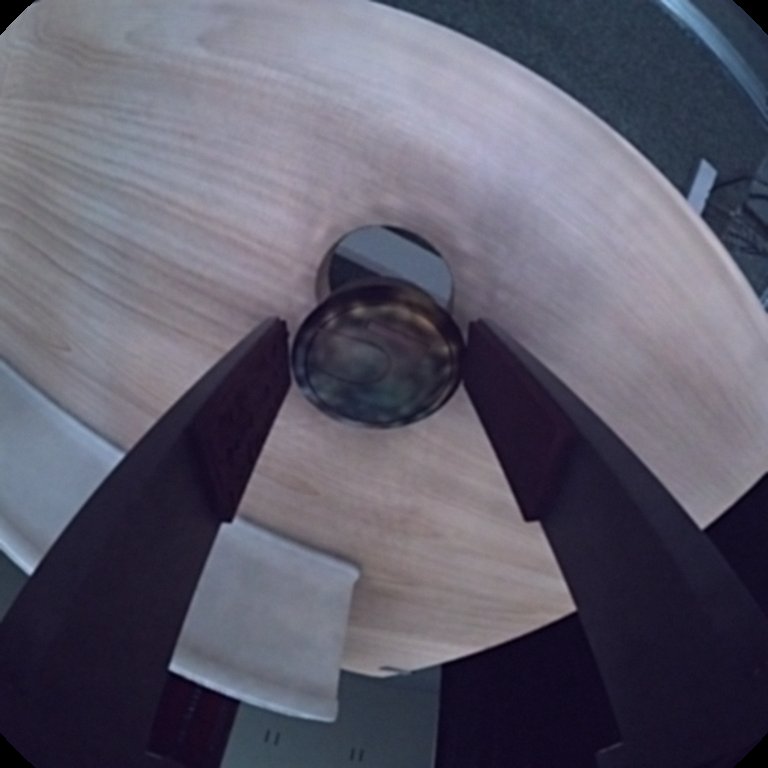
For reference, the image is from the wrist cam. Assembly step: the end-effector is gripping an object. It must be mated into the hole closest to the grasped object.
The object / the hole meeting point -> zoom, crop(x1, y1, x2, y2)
crop(250, 130, 570, 450)
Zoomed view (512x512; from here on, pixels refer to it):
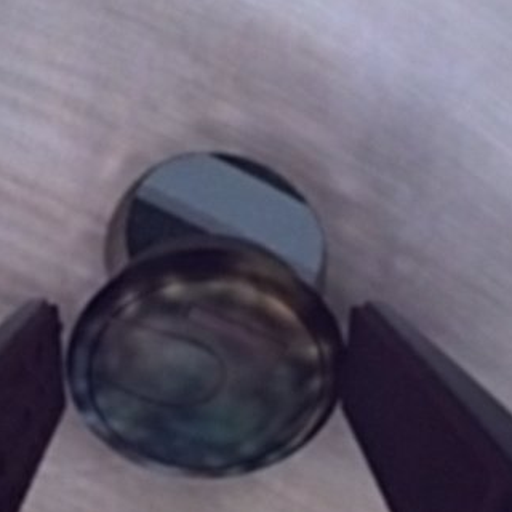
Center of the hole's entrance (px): x=212, y=264
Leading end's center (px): x=207, y=335
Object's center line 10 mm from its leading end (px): x=207, y=365
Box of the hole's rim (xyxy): [104, 152, 326, 363]
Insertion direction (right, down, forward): [0.14, -0.54, 0.83]
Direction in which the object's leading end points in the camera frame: [-0.02, -0.63, 0.77]
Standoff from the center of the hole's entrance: 9.3 mm
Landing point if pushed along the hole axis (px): x=213, y=315
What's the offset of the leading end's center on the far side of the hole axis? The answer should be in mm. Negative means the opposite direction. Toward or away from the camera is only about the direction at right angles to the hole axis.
+10.4
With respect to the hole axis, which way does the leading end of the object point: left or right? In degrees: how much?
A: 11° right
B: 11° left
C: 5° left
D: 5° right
B
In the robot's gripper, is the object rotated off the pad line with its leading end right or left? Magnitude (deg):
0°
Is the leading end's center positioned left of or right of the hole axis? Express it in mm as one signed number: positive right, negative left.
+4.0
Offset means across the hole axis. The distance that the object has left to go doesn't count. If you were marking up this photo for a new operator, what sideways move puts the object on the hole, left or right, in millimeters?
Left, 4.0 mm
